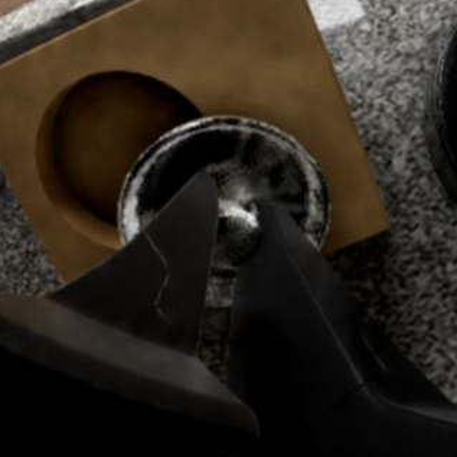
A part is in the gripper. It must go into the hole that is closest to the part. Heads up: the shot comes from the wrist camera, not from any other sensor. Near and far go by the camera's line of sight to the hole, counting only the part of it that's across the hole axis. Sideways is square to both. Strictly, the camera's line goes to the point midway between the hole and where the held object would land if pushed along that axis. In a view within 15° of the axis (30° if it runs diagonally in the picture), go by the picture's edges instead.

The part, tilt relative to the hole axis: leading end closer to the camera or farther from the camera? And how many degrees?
Farther, 5°

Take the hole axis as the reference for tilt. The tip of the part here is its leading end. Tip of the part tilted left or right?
Left

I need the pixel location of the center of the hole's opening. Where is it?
[123, 167]

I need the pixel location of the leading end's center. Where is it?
[223, 206]

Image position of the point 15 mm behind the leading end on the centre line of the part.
[229, 238]

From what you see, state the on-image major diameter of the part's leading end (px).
190 px

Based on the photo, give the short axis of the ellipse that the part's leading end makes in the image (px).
169 px

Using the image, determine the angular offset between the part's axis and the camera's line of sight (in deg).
26°

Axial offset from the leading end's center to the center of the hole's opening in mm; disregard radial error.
4.9 mm

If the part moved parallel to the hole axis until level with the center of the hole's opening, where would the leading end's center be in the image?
[225, 197]
